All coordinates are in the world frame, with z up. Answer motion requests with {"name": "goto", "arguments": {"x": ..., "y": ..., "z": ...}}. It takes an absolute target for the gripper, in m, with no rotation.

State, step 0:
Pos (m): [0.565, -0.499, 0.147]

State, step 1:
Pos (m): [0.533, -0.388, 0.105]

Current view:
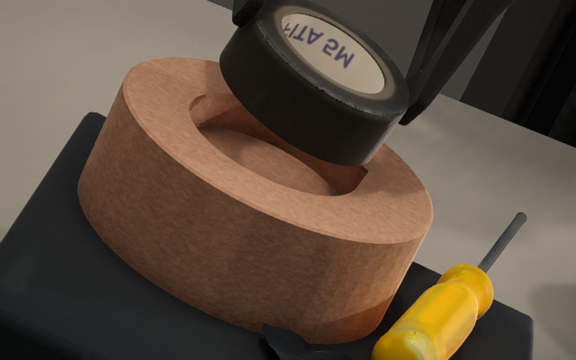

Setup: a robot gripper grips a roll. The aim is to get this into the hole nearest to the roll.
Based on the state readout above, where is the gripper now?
[0.533, -0.388, 0.105]

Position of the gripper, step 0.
[0.565, -0.499, 0.147]

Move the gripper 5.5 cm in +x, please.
{"name": "goto", "arguments": {"x": 0.588, "y": -0.388, "z": 0.105}}

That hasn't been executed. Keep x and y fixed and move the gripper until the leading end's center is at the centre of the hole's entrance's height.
{"name": "goto", "arguments": {"x": 0.533, "y": -0.388, "z": 0.093}}
